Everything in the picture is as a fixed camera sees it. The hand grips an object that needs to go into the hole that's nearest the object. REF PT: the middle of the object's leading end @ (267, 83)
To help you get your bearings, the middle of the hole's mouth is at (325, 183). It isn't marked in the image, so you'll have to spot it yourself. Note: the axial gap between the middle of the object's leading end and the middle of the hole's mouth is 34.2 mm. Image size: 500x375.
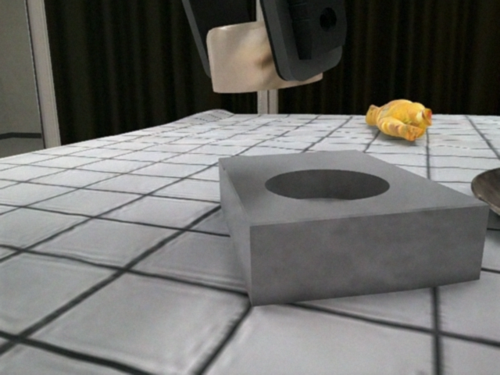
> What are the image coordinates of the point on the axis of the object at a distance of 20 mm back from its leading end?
(261, 23)
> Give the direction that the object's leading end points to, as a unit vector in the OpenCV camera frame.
[0.12, 0.93, 0.35]
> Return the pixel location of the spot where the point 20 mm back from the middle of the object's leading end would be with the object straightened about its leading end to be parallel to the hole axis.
(266, 23)
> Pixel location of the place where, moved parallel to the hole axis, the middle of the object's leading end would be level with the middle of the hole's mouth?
(268, 176)
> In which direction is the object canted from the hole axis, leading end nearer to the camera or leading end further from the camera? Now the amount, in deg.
further, 5°
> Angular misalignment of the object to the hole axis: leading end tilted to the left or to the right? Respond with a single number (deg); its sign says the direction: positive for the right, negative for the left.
5
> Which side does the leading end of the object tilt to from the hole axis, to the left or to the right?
right
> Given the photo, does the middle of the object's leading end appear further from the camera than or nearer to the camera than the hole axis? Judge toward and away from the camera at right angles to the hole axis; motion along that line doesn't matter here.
further
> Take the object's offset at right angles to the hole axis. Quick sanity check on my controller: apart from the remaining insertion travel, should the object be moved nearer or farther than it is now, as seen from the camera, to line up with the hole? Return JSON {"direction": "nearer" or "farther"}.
{"direction": "nearer"}
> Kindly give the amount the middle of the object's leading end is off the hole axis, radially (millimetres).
23 mm
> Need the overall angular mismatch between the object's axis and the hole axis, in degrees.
7°
